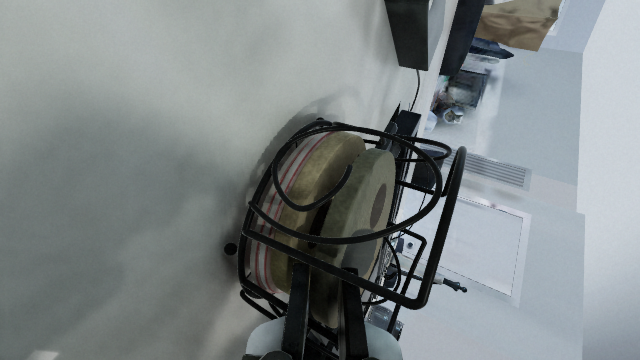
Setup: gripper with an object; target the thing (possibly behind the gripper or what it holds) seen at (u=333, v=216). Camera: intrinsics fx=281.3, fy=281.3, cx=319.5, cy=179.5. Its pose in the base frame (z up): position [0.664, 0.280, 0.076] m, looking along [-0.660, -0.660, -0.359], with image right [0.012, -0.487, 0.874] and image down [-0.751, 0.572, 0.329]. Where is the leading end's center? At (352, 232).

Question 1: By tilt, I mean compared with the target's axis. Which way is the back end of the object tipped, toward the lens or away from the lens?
Toward the lens
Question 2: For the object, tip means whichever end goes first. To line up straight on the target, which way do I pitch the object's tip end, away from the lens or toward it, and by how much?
Toward the lens, 3.8°
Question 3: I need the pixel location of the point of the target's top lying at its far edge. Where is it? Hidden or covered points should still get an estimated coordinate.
(350, 224)
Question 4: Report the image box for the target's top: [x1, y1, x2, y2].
[286, 135, 367, 297]
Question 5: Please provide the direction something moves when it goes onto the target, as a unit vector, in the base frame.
[0.00, 0.00, -1.00]
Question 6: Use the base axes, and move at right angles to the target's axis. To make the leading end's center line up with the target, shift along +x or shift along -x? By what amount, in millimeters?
3 mm +x
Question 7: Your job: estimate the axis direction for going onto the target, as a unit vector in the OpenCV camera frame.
[-0.87, -0.33, 0.36]
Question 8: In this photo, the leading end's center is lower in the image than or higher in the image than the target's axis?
Lower
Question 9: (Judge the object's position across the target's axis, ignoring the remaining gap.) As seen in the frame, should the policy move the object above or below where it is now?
Above
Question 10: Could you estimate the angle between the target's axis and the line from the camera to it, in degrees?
74.4
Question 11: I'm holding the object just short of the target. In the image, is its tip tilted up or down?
Down
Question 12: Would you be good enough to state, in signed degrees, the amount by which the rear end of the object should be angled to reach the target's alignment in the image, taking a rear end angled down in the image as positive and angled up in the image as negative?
+3.8°
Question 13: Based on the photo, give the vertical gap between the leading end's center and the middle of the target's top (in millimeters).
14
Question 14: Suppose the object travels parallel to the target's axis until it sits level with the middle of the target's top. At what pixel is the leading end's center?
(331, 223)
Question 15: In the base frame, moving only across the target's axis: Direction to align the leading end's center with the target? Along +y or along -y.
-y
